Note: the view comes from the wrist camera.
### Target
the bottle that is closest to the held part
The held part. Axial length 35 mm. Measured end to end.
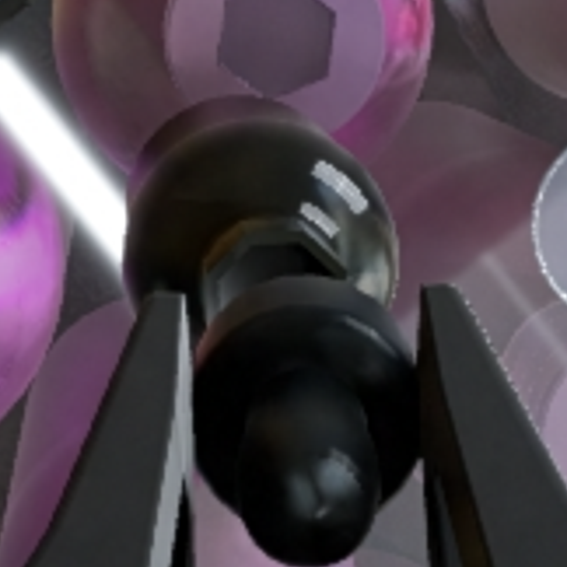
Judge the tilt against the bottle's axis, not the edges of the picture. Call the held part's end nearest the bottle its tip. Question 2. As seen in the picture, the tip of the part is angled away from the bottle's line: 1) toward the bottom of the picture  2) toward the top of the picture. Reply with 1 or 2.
2
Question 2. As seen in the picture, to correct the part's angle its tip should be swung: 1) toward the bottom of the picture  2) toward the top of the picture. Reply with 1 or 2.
1
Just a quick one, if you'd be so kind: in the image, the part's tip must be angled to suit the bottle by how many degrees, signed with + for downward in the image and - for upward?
+4°
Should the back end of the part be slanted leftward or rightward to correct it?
It should be slanted rightward.
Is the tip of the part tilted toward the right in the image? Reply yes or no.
yes
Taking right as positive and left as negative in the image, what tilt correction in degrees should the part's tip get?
-5°
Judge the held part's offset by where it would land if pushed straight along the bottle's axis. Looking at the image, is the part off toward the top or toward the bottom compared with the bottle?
It's off toward the bottom of the image.
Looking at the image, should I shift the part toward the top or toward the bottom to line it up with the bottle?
Shift it toward the top of the image.
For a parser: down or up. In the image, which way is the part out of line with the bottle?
down
